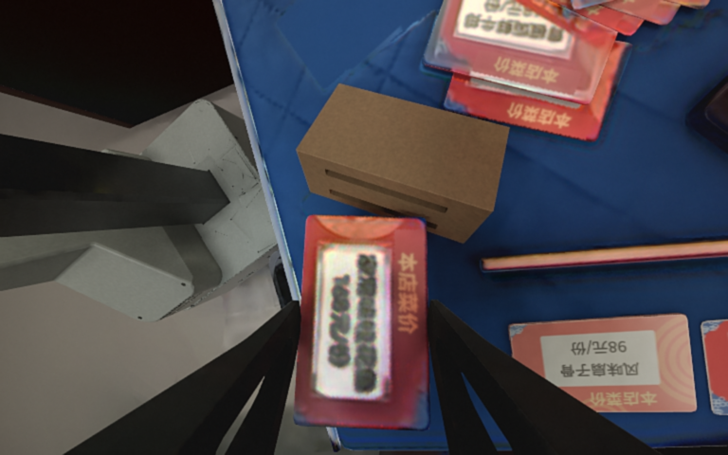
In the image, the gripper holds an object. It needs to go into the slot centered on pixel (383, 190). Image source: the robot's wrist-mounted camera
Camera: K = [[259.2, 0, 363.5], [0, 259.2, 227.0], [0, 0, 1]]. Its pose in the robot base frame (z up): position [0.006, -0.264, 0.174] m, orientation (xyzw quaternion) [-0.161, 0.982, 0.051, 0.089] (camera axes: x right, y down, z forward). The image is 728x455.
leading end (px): [366, 215]
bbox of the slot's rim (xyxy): [324, 168, 448, 213]
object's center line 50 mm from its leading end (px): [363, 328]
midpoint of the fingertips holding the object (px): [363, 311]
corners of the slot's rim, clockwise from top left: [324, 168], [448, 207], [445, 213], [326, 175]
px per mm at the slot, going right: 2.2
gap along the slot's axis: 11.8 mm
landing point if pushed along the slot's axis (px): [374, 196]
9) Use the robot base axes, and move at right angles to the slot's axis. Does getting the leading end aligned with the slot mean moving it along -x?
yes
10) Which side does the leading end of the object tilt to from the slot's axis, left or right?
left
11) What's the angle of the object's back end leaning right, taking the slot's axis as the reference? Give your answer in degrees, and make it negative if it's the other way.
22
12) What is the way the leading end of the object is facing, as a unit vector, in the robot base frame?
[0.33, -0.91, -0.25]
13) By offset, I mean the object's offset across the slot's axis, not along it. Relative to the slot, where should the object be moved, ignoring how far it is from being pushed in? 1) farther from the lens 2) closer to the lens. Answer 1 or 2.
2
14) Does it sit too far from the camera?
Yes.
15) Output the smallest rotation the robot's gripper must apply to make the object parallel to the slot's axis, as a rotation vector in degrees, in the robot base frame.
[16, 10, -16]
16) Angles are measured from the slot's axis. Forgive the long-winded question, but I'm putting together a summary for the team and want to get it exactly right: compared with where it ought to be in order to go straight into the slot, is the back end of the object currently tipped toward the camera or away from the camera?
Away
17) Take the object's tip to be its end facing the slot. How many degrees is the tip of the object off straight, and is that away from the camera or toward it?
13°, toward the camera
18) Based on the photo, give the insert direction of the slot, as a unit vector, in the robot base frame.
[0.00, -0.85, -0.53]
